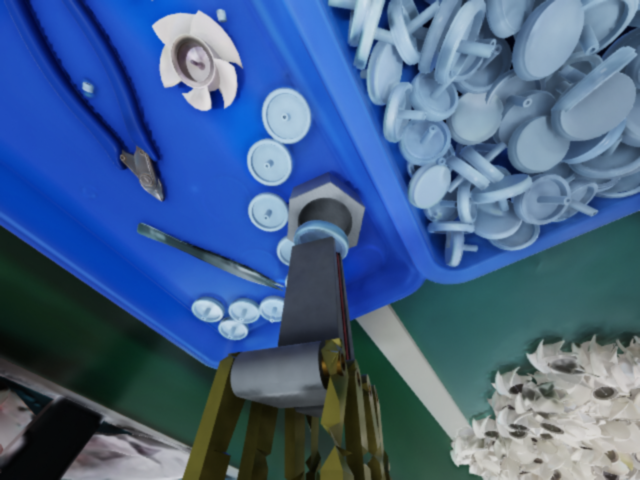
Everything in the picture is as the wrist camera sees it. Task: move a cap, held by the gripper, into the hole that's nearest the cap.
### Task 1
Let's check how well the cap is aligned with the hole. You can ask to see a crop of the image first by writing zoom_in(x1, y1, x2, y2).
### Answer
zoom_in(260, 170, 390, 300)
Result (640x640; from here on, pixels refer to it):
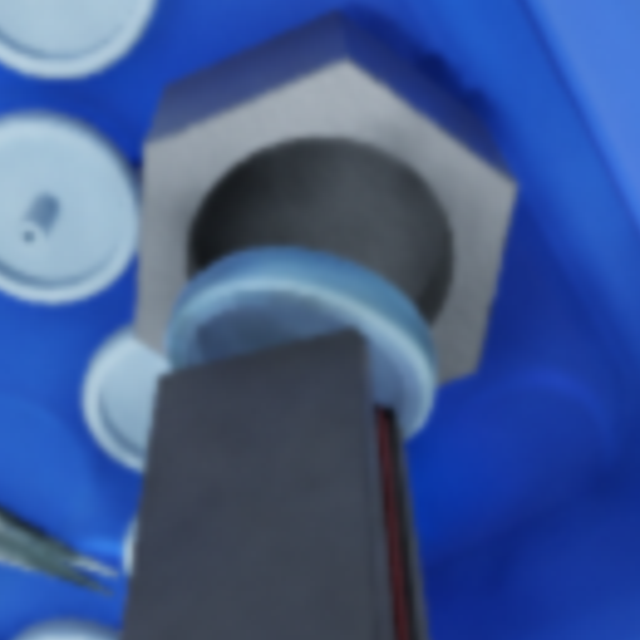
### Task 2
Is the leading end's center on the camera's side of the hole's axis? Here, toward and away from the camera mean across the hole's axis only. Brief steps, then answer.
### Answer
Leading end at [307, 339], hole at [319, 266]
Gap along the axis ≈ 24.1 mm
Pushed straight in, it lands at [303, 258]
Its miss has a component of 9.0 px towards the camera
Scale that way ≈ 6.58 px/mm
Offset = 9.0 / 6.58 = 1.4 mm
Answer: yes
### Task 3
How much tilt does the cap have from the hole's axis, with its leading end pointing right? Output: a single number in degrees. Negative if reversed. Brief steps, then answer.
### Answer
Leading end at [307, 339]
10 mm back along its center line: [288, 404]
If it were straight, that would be at [309, 381]
The difference has a component of 22.5 px left
At about 8.88 px/mm, that's 22.5 / 8.88 = 2.5 mm
Its tail end leans asin(2.5 / 10) = 14° that way, so its leading end points right
Answer: 14
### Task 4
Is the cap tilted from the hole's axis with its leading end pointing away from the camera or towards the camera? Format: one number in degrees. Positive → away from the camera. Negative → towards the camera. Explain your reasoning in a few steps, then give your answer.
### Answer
Leading end at [307, 339]
10 mm back along its center line: [288, 404]
If it were straight, that would be at [309, 381]
The difference has a component of 25.3 px away from the camera
At about 7.64 px/mm, that's 25.3 / 7.64 = 3.3 mm
Its tail end leans asin(3.3 / 10) = 19° that way, so its leading end points towards the camera
Answer: -19
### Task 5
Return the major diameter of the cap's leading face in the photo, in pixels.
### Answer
257
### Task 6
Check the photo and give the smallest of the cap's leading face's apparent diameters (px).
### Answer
165
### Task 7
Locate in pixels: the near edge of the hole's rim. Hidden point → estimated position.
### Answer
[312, 135]
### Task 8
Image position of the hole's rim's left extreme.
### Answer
[185, 274]
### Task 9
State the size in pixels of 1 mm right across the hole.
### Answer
7.2
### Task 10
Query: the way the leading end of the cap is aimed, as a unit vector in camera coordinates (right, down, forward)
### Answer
[0.22, -0.74, 0.64]
